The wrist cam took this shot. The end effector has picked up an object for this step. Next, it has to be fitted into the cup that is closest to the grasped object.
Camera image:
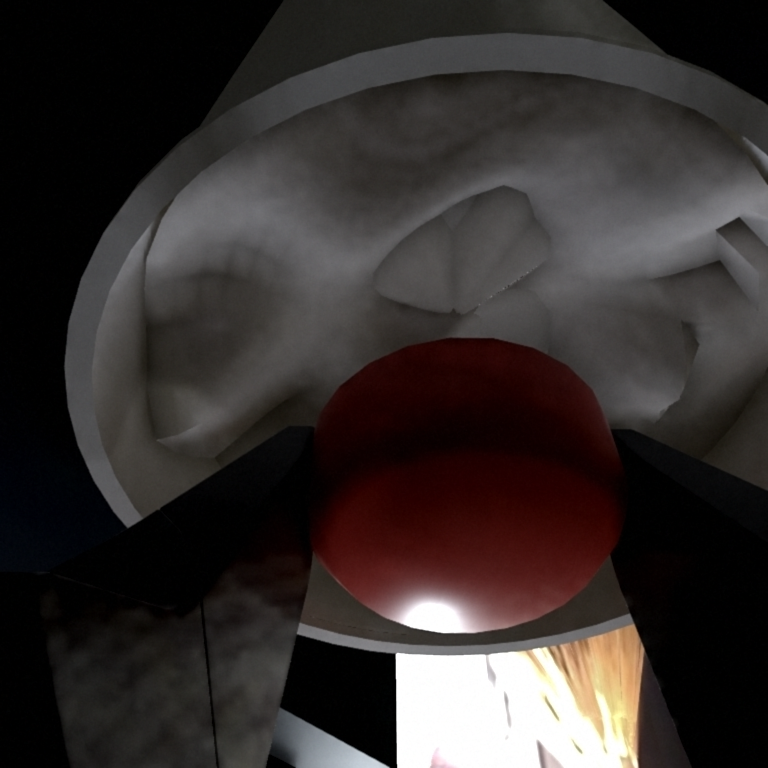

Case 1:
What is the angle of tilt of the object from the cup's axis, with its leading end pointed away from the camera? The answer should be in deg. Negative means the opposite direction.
2
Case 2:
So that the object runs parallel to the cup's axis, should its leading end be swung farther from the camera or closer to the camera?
Closer
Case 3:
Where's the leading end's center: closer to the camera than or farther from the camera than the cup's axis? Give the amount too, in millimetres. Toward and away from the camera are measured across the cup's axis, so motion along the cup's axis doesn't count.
0 mm
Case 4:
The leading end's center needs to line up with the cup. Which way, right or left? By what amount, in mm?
Right, 2 mm
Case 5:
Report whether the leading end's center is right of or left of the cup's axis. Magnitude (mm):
Left, 2 mm
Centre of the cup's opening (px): (467, 445)
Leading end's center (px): (458, 458)
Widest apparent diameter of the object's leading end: 299 px
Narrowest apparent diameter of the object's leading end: 216 px
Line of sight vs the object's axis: 44 deg
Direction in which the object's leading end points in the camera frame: [0.00, -0.62, 0.78]
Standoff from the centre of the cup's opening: 2 mm
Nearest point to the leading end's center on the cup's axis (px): (469, 456)
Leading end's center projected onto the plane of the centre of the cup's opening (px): (457, 447)
